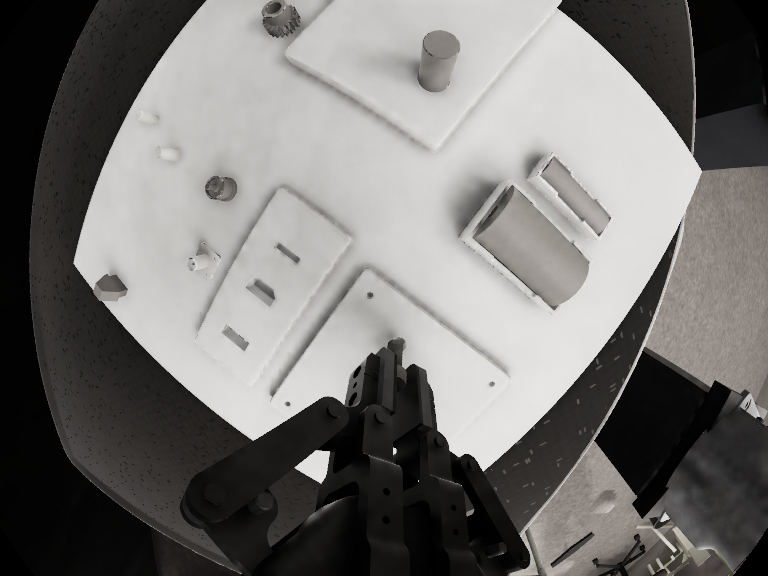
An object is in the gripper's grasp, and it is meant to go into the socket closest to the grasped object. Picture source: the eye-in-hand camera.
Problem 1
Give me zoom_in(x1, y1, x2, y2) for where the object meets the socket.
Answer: zoom_in(350, 280, 450, 380)
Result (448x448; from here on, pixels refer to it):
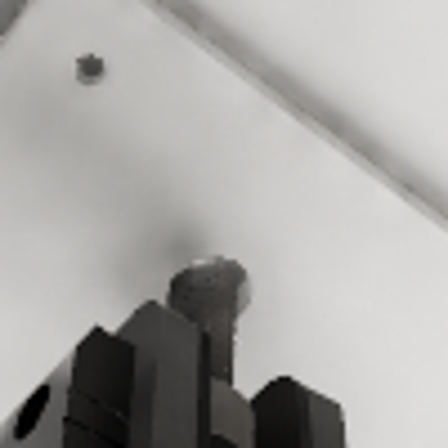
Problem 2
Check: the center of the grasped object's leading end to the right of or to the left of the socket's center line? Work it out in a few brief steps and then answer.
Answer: Leading end at [202, 288], socket at [215, 290]
Gap along the axis ≈ 6.1 mm
Pushed straight in, it lands at [203, 270]
Its miss has a component of 12.1 px left
Scale that way ≈ 8.07 px/mm
Offset = 12.1 / 8.07 = 1.5 mm
Answer: left
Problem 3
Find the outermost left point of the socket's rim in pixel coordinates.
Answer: [179, 289]
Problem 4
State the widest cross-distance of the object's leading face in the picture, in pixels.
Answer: 69
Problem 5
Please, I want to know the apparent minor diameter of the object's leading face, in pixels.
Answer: 50
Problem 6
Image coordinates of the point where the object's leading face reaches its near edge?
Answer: [203, 262]
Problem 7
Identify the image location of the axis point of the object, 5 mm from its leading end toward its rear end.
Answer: [200, 317]
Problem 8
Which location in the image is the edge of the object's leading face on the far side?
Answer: [202, 313]
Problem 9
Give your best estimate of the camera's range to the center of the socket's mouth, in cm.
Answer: 17.5 cm
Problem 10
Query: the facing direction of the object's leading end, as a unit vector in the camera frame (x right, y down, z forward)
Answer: [0.07, -0.54, 0.84]
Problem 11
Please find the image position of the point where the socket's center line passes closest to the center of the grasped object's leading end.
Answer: [214, 309]
